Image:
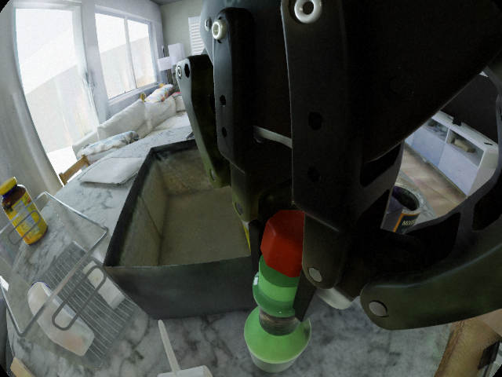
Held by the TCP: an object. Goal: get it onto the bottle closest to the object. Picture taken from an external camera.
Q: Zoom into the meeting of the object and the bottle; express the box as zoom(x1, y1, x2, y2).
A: zoom(240, 190, 350, 300)
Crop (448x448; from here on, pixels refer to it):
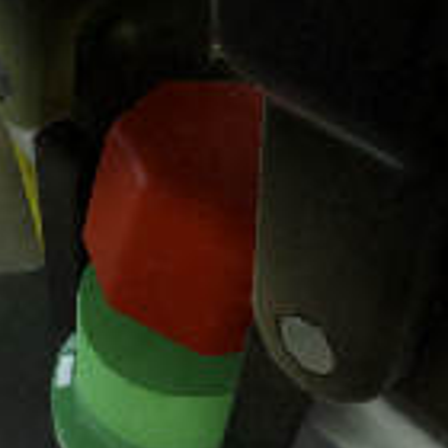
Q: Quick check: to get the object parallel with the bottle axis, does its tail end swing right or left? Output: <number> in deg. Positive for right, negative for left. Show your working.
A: Bottom at (209, 260)
10 mm back along its center line: (238, 176)
If it were straight, that would be at (217, 190)
The difference has a component of 19.5 px right
At about 11.48 px/mm, that's 19.5 / 11.48 = 1.7 mm
Its tail end leans asin(1.7 / 10) = 10° that way, so its bottom points left
So: -10
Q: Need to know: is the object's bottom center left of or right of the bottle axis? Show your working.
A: Bottom at (209, 260), bottle at (190, 299)
Gap along the axis ≈ 3.7 mm
Pushed straight on, it lands at (206, 283)
Its miss has a component of 13.7 px right
Scale that way ≈ 10.36 px/mm
Offset = 13.7 / 10.36 = 1.3 mm
So: right
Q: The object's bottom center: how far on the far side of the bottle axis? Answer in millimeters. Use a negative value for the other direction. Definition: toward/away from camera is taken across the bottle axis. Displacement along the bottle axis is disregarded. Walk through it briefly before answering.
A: Bottom at (209, 260), bottle at (190, 299)
Gap along the axis ≈ 3.7 mm
Pushed straight on, it lands at (206, 283)
Its miss has a component of 17.3 px farther from the camera
Scale that way ≈ 8.34 px/mm
Offset = 17.3 / 8.34 = 2.1 mm
So: 2.1
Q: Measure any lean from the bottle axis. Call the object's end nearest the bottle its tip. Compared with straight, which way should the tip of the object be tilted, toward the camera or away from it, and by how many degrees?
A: Away from the camera, 13°
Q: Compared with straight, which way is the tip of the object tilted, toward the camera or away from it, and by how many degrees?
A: Toward the camera, 13°
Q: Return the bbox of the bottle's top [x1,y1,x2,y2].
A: [77, 213, 303, 399]
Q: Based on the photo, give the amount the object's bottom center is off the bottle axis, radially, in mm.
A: 2.5 mm
